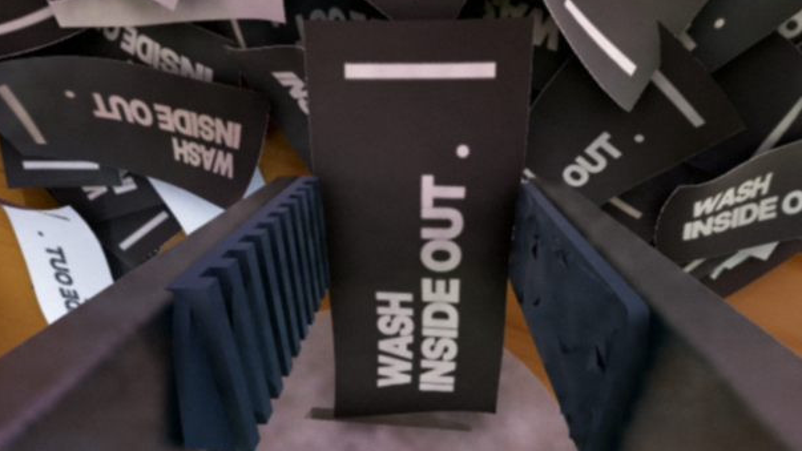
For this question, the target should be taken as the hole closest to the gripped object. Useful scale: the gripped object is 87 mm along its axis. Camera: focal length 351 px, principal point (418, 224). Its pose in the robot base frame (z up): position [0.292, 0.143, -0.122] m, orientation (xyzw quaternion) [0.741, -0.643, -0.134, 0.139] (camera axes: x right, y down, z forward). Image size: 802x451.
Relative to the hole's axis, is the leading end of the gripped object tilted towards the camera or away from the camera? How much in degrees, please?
4 deg towards
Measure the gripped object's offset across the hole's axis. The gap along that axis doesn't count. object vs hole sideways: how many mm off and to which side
6.1 mm, right
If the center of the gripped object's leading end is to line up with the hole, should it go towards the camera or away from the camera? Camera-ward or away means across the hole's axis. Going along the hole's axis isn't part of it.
towards
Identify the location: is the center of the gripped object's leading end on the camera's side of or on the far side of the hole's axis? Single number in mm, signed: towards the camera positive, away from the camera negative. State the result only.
-0.9
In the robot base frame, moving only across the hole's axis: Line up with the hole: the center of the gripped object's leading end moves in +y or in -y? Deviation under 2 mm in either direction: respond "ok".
+y
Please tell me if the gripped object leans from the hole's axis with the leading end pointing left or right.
right
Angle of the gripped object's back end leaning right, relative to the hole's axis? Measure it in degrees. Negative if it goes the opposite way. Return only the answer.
-8
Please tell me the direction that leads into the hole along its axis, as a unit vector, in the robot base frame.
[-1.00, 0.00, 0.00]
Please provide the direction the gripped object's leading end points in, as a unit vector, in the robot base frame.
[-0.99, -0.13, 0.07]
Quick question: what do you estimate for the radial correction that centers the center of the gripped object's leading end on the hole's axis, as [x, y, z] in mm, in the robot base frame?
[0.0, 6.1, 0.4]
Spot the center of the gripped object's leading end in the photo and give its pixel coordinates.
(415, 415)
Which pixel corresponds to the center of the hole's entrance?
(389, 418)
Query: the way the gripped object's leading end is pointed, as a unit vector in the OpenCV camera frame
[0.00, 0.95, 0.31]
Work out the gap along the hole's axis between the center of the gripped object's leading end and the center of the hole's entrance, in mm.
1.7
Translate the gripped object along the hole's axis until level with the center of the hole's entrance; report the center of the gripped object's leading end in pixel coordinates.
(414, 420)
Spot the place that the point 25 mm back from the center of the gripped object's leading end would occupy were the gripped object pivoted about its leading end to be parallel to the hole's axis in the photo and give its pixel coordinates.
(430, 334)
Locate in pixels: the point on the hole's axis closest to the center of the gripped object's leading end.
(390, 413)
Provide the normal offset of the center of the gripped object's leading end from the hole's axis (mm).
6.1
